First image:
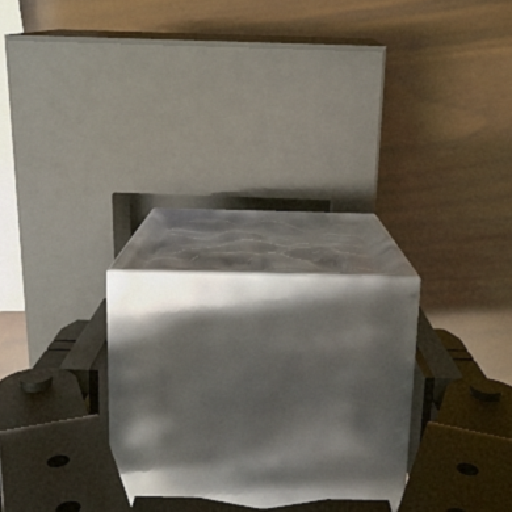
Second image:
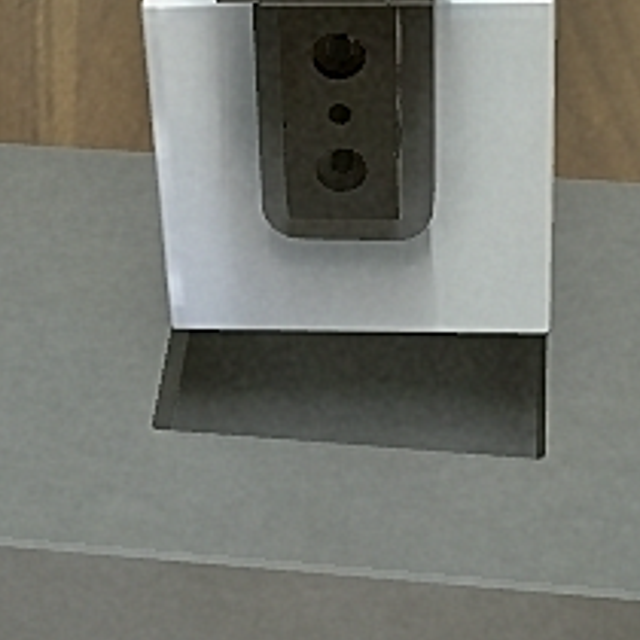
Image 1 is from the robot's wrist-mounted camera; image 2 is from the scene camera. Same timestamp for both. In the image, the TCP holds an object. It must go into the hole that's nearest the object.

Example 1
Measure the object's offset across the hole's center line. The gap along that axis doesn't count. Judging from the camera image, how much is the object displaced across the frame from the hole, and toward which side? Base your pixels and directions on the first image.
10.9 mm toward the right
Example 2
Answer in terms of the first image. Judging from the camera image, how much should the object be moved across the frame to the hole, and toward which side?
10.9 mm toward the left
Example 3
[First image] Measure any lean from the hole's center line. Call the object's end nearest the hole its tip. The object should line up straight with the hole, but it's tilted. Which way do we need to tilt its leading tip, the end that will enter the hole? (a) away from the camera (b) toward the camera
b
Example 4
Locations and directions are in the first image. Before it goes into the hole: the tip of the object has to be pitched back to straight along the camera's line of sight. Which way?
Toward the lens
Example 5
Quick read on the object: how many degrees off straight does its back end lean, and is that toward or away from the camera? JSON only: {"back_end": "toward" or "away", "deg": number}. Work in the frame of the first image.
{"back_end": "toward", "deg": 5}
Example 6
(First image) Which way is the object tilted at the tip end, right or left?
Left
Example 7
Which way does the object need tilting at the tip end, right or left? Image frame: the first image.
Right
